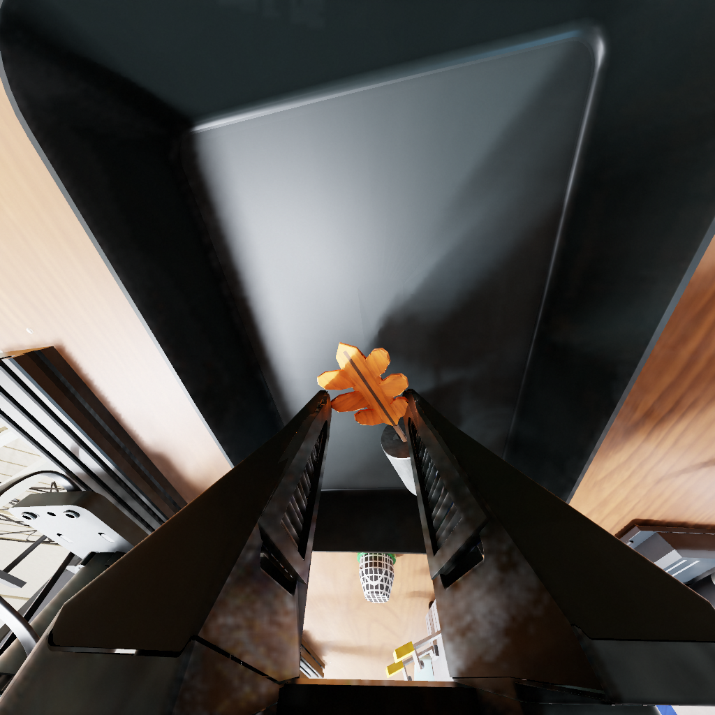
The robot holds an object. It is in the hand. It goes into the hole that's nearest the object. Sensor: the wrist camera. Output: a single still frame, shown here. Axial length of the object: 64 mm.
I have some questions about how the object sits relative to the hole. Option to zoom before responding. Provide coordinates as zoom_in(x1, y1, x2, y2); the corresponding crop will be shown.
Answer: zoom_in(340, 380, 470, 510)
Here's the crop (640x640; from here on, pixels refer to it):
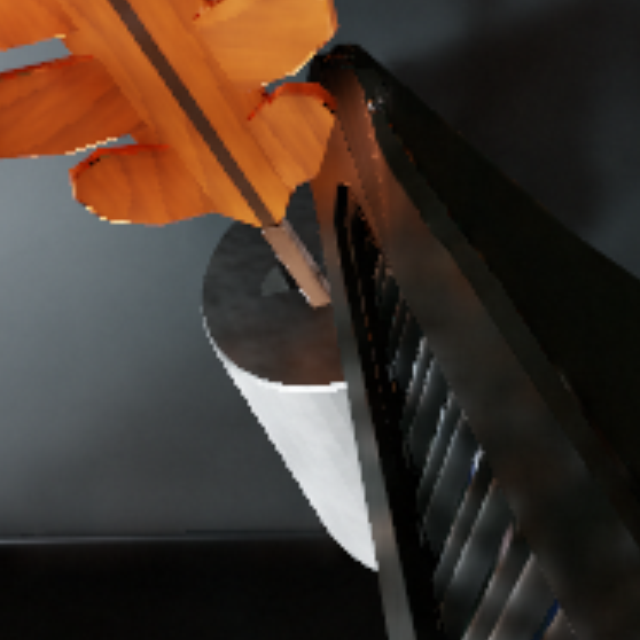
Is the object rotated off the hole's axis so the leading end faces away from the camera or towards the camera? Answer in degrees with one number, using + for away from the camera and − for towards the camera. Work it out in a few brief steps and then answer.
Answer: If it were straight, the object would be seen about 43° from end-on
It's seen about 41° from end-on
Its back end leans 43 - 41 = 2° towards the camera, so its leading end points away from the camera
Answer: +2
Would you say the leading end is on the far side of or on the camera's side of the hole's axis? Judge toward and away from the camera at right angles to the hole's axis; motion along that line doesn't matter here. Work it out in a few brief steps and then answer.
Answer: Leading end at (323, 298), hole at (322, 267)
Gap along the axis ≈ 0.8 mm
Pushed straight in, it lands at (325, 303)
Its miss has a component of 33.7 px towards the camera
Scale that way ≈ 7.3 px/mm
Offset = 33.7 / 7.3 = 4.6 mm
Answer: camera's side
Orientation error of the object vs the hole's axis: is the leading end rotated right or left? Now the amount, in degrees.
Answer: right, 4°
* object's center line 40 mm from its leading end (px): (142, 32)
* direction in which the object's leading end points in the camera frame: [0.50, 0.76, 0.40]
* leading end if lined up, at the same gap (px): (319, 262)
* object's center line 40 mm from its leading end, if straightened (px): (165, 10)
